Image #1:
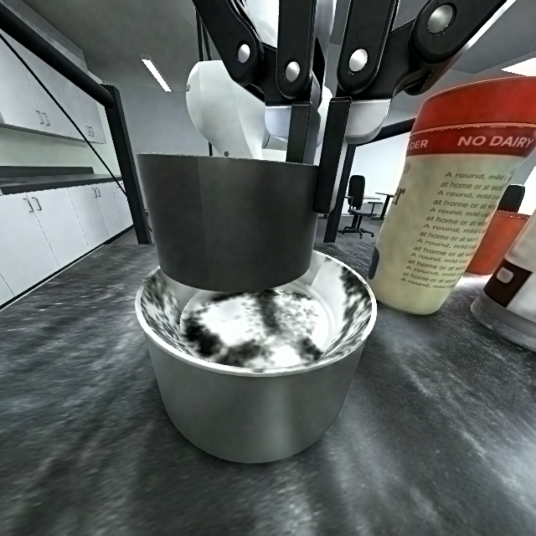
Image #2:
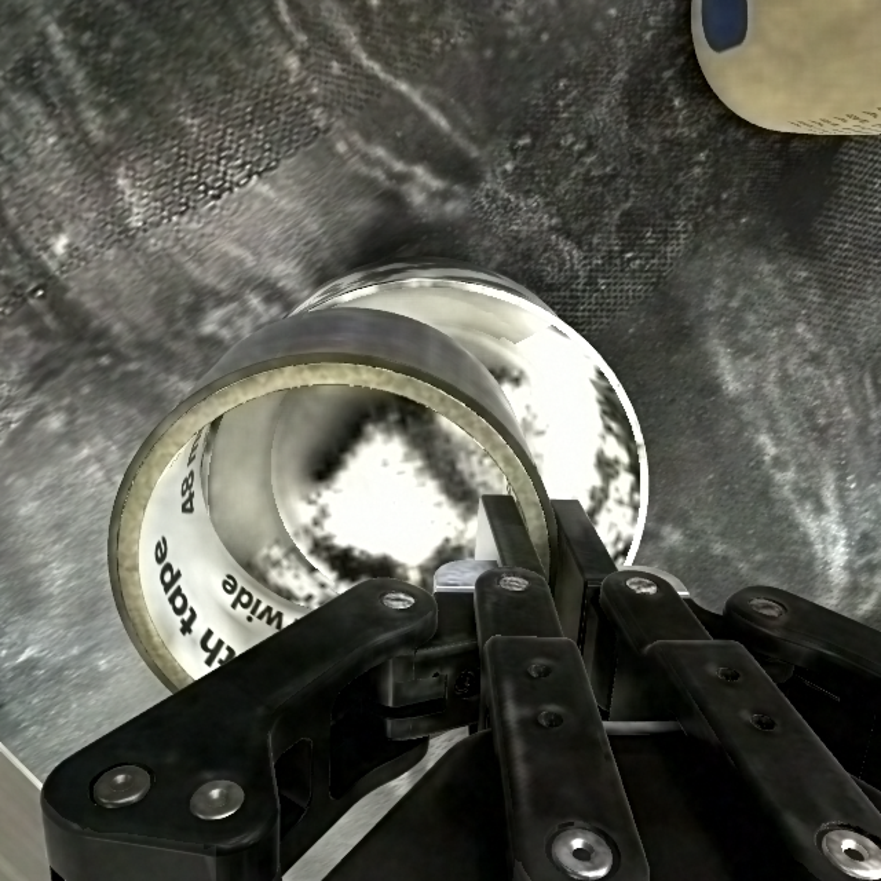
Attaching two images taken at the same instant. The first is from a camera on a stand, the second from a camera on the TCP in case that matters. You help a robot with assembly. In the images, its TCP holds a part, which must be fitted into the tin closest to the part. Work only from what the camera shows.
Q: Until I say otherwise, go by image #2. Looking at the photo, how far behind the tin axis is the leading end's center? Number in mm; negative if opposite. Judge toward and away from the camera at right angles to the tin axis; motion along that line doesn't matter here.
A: -9
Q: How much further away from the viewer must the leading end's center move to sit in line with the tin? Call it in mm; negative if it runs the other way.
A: +9
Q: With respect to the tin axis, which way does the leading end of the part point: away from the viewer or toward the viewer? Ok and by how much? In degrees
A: 0.3° toward
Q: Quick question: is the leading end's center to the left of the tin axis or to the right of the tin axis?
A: left
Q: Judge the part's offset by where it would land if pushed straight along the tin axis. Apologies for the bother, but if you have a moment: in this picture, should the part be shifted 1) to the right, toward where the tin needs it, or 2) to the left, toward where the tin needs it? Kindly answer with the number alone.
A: 1
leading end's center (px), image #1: (238, 252)
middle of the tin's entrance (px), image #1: (260, 275)
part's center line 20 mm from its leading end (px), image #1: (238, 220)
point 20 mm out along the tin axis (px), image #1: (261, 241)
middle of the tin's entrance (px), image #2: (426, 505)
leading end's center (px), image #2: (353, 481)
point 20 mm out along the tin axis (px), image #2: (429, 538)
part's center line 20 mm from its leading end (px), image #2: (347, 513)
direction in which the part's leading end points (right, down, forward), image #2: [-0.04, -0.32, 0.95]
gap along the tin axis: 6 mm
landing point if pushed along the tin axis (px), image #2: (354, 472)
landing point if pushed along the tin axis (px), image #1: (238, 262)
